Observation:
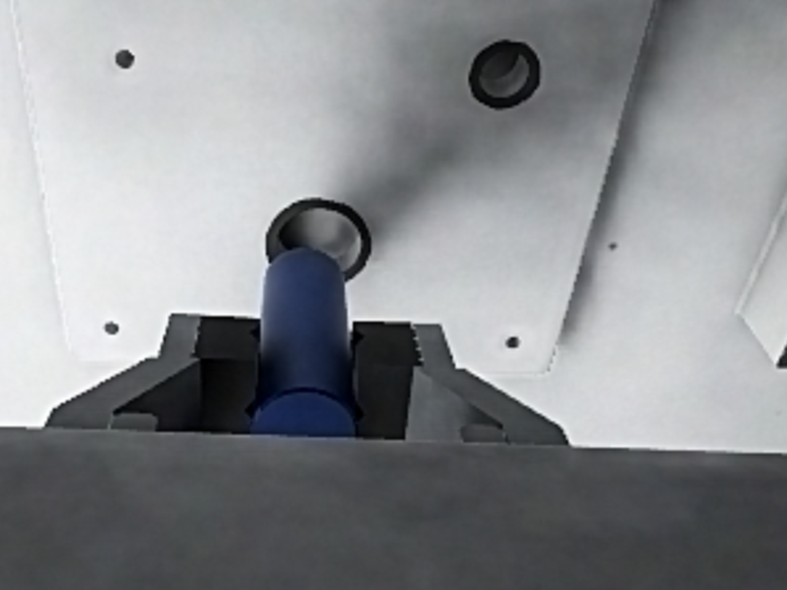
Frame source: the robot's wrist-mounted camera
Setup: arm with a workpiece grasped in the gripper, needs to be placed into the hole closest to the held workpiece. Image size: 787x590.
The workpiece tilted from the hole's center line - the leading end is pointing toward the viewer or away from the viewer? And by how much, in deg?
Away, 7 degrees
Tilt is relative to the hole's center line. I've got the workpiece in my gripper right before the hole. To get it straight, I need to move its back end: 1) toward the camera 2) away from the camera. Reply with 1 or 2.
2
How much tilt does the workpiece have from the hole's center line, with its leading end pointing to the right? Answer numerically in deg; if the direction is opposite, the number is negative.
0
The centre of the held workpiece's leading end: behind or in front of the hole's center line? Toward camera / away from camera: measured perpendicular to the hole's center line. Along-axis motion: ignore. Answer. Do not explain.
Behind
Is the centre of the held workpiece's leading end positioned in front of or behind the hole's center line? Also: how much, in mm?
Behind, 2.9 mm
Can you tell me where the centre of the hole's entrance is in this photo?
(318,246)
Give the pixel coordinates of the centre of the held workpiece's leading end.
(304,283)
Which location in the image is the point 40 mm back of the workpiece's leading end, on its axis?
(304,396)
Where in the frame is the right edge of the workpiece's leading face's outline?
(344,283)
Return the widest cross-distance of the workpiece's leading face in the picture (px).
81 px
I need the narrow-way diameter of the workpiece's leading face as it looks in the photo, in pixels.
72 px
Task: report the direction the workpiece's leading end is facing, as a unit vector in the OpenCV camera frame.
[-0.01, -0.51, 0.86]
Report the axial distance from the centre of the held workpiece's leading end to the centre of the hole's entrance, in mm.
9.3 mm
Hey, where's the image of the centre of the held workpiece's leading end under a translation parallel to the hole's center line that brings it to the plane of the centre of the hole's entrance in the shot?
(304,258)
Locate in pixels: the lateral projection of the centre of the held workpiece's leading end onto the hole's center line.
(319,271)
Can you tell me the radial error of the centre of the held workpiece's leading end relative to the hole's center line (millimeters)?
4.2 mm
